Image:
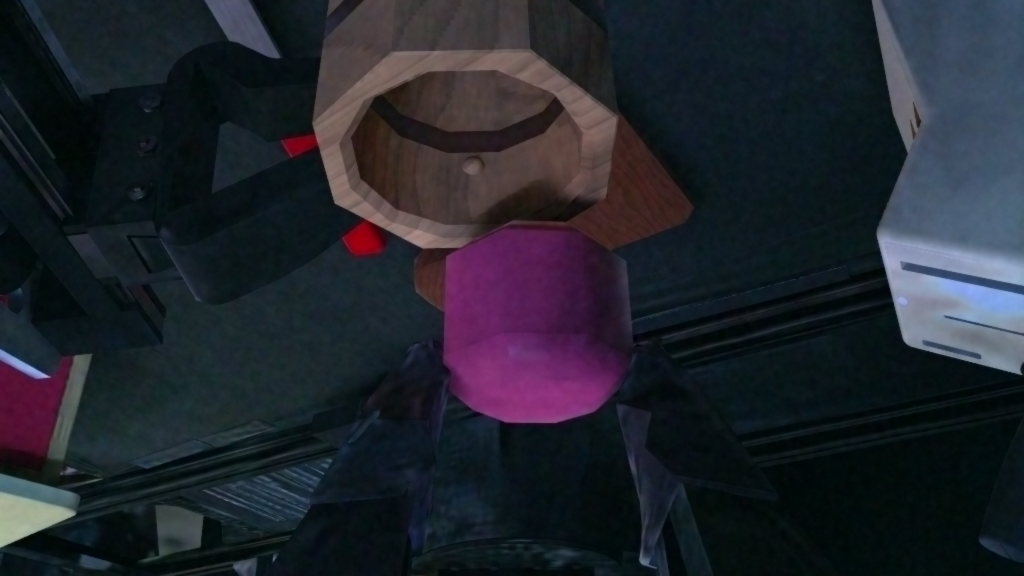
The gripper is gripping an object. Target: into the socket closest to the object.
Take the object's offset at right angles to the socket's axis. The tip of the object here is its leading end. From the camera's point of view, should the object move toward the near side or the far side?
Toward the near side.
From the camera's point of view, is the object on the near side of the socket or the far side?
The far side.
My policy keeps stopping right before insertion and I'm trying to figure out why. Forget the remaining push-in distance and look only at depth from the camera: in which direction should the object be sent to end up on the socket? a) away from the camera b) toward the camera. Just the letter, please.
b
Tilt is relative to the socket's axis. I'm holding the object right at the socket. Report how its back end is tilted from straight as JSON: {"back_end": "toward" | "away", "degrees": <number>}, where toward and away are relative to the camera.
{"back_end": "away", "degrees": 5}
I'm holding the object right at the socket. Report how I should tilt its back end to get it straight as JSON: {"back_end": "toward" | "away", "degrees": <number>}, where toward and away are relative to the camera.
{"back_end": "toward", "degrees": 5}
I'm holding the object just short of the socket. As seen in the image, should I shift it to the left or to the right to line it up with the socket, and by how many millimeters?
To the left, 9.3 mm
